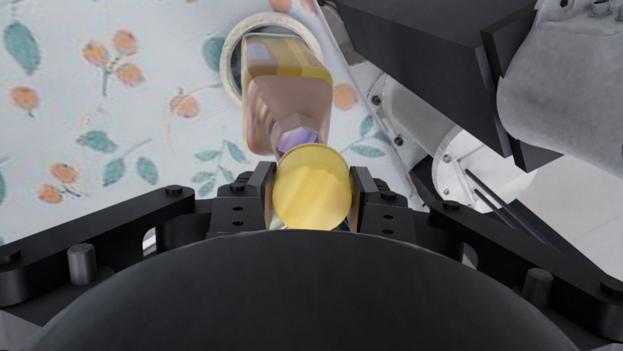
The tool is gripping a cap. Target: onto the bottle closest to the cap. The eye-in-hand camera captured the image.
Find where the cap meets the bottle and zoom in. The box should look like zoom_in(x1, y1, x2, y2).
zoom_in(240, 80, 400, 240)
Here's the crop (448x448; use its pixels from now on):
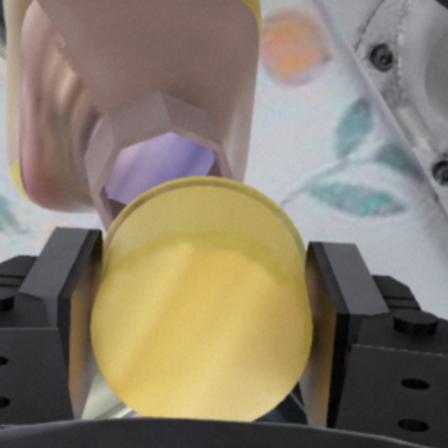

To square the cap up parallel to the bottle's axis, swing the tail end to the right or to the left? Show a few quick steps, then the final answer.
Leading end at (203, 276)
20 mm back along its center line: (201, 332)
If it were straight, that would be at (224, 341)
The difference has a component of 19.9 px to the left
At about 7.22 px/mm, that's 19.9 / 7.22 = 2.8 mm
Its tail end leans asin(2.8 / 20) = 8° that way, so its leading end points to the right
=> Right

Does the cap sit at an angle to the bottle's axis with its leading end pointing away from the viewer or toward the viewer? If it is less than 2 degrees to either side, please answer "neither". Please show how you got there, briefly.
Leading end at (203, 276)
20 mm back along its center line: (201, 332)
If it were straight, that would be at (224, 341)
The difference has a component of 15.0 px toward the viewer
At about 6.19 px/mm, that's 15.0 / 6.19 = 2.4 mm
Its tail end leans asin(2.4 / 20) = 7° that way, so its leading end points away from the viewer
=> Away

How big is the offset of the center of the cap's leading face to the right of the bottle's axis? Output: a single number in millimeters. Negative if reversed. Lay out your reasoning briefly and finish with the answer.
Leading end at (203, 276), bottle at (166, 195)
Gap along the axis ≈ 32.3 mm
Pushed straight on, it lands at (175, 195)
Its miss has a component of 9.3 px to the right
Scale that way ≈ 5.58 px/mm
Offset = 9.3 / 5.58 = 1.7 mm
=> 1.7

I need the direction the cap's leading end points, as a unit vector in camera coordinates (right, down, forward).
[0.02, -0.38, 0.93]

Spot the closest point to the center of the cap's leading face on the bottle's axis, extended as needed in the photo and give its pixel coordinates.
(192, 277)
